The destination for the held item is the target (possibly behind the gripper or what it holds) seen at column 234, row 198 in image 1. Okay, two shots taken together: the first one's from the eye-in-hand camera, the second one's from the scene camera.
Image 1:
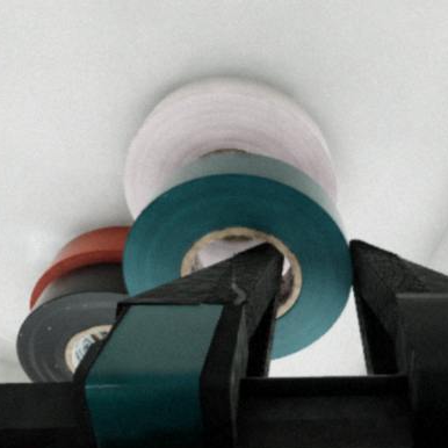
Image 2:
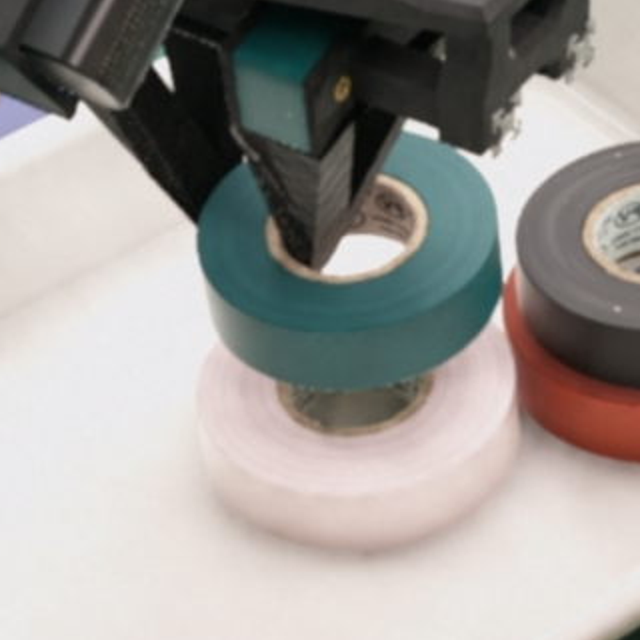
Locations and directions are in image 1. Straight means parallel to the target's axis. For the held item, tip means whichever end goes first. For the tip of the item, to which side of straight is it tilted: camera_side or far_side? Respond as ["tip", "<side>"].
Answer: ["tip", "far_side"]

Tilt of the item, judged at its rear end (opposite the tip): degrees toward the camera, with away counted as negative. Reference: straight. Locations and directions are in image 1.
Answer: 2.4°

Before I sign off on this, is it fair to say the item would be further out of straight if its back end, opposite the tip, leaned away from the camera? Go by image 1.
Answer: No

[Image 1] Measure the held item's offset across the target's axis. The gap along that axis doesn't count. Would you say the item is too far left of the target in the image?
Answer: No

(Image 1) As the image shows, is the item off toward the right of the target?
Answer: Yes

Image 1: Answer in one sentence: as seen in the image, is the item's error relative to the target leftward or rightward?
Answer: Its error is rightward.

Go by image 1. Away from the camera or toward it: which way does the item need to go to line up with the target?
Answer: toward
